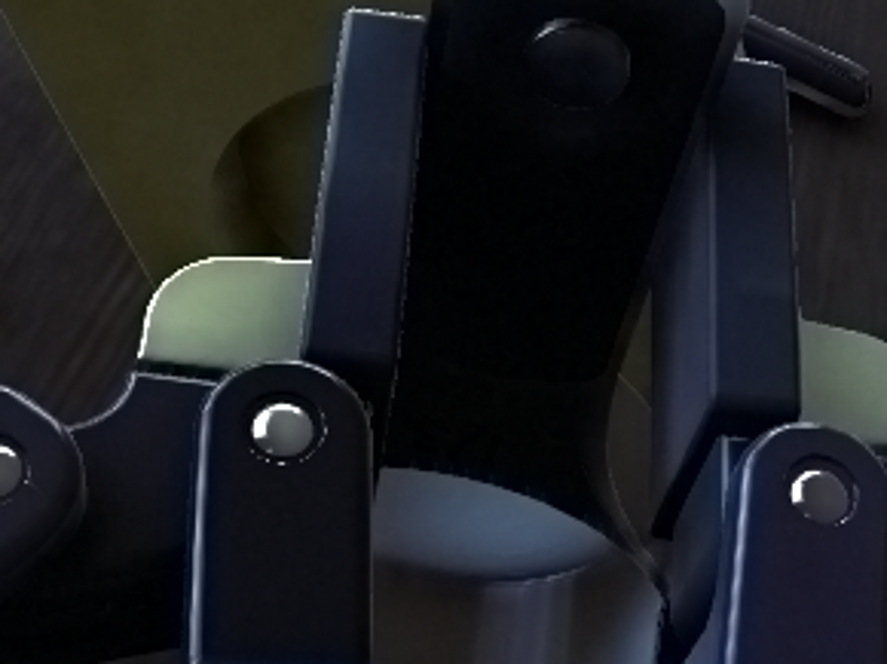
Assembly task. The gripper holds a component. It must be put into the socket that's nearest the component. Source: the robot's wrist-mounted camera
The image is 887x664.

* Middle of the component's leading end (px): (455, 449)
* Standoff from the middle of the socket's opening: 33.6 mm

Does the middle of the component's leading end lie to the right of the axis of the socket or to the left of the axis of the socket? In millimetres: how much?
Right, 12.6 mm

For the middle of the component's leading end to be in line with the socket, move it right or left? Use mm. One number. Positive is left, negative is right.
+12.6
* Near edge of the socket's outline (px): (455, 88)
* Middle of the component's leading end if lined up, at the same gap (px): (362, 426)

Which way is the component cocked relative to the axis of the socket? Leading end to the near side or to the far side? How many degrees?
0 degrees
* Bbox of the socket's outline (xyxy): [207, 79, 631, 397]
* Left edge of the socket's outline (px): (207, 196)
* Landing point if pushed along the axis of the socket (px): (499, 272)
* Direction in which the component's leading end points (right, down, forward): [0.17, -0.73, 0.67]
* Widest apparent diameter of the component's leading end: 431 px
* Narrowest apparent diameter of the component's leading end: 267 px
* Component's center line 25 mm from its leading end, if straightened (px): (416, 604)
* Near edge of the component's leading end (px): (500, 307)
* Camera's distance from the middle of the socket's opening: 23.4 cm
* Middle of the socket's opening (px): (414, 252)
